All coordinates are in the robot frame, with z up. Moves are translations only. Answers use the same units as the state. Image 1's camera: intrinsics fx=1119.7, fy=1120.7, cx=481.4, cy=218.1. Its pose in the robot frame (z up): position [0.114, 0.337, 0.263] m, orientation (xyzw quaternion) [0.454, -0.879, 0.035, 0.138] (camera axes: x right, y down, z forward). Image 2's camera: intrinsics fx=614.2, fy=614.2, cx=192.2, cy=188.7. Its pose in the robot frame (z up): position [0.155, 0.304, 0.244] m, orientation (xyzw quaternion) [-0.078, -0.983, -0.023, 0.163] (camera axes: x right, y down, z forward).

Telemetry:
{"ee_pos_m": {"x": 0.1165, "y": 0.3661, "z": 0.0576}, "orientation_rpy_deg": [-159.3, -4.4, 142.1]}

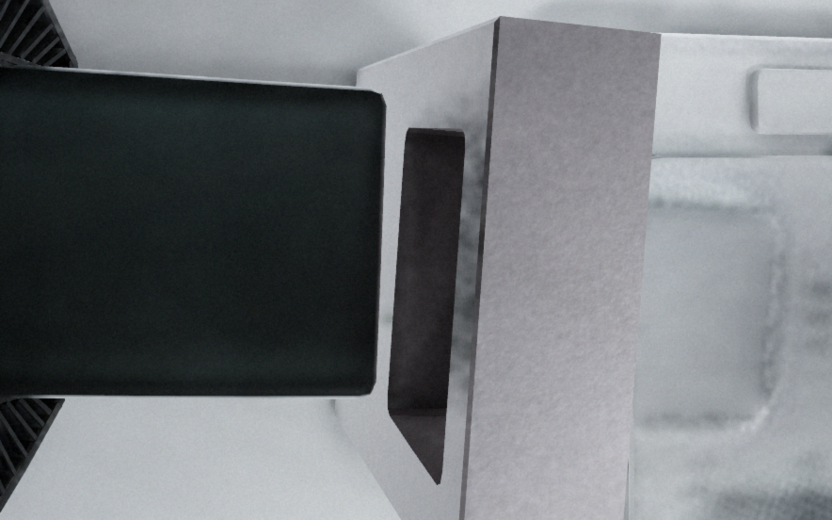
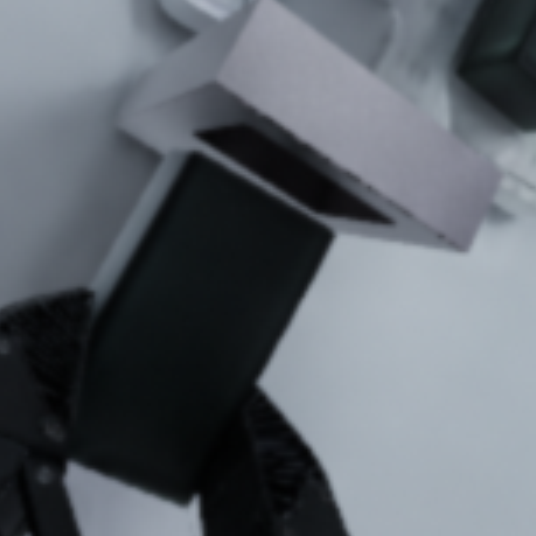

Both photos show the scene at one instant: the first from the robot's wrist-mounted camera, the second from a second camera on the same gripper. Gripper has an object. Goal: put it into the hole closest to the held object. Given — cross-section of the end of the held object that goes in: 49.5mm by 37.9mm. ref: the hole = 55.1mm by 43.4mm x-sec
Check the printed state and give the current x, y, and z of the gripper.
{"x": 0.1165, "y": 0.3661, "z": 0.0576}
